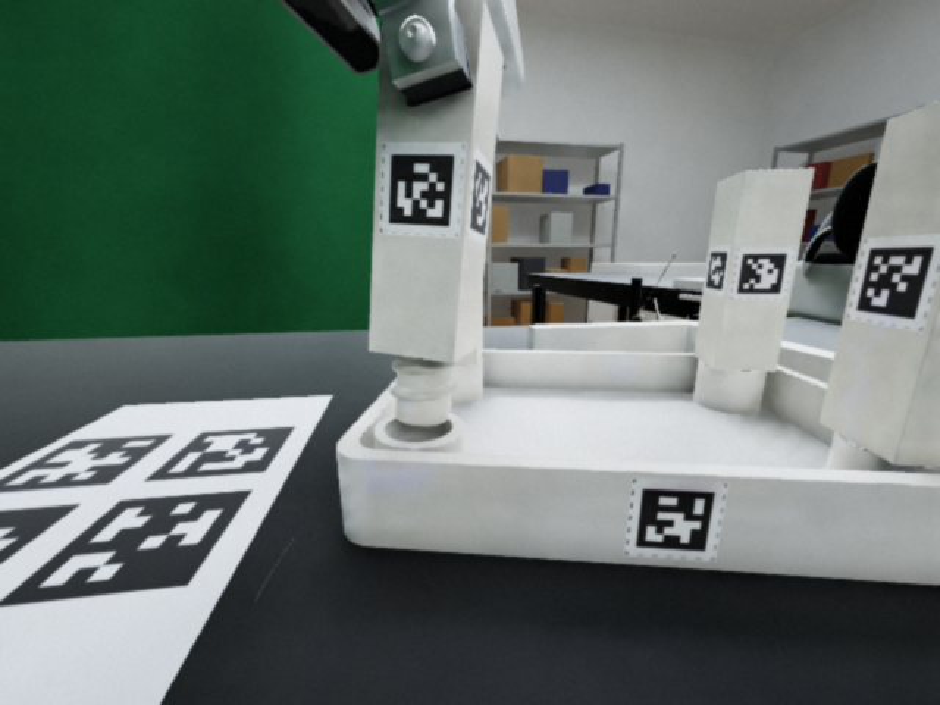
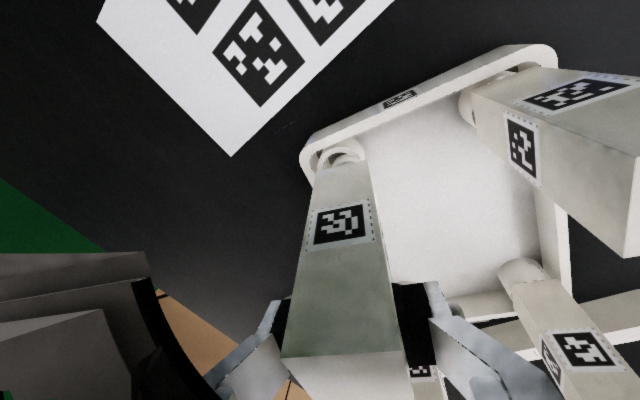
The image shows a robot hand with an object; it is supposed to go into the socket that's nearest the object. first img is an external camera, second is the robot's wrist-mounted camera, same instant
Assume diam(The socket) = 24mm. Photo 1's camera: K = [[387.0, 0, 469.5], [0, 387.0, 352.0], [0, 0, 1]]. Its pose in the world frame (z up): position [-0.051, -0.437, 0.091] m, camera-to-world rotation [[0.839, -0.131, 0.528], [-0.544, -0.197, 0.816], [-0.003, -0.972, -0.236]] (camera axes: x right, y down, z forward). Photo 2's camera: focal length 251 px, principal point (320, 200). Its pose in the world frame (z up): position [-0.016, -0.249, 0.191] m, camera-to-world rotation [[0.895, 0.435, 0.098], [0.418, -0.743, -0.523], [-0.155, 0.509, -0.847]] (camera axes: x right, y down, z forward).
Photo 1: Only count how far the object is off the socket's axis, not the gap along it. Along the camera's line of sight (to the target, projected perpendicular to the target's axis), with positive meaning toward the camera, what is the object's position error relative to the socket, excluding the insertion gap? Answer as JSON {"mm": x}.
{"mm": -5.0}
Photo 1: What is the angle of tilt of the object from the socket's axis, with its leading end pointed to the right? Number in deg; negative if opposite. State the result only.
-5
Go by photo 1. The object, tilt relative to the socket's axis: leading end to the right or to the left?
left
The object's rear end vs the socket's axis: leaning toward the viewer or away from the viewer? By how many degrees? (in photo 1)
1 deg away
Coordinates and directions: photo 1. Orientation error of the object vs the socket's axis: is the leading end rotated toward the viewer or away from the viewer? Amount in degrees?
1 deg toward
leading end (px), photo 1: (422, 416)
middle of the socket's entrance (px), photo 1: (419, 426)
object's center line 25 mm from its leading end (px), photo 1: (426, 351)
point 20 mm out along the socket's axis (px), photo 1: (417, 373)
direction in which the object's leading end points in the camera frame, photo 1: [-0.09, 0.98, 0.20]
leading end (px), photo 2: (347, 167)
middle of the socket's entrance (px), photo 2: (340, 169)
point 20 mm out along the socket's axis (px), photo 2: (337, 182)
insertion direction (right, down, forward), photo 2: [0.16, -0.51, 0.85]
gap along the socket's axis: 1.4 mm
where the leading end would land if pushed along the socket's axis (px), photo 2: (347, 166)
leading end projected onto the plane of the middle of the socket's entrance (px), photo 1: (422, 420)
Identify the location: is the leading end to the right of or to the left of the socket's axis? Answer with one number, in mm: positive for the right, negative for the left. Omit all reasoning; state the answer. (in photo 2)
+4.3
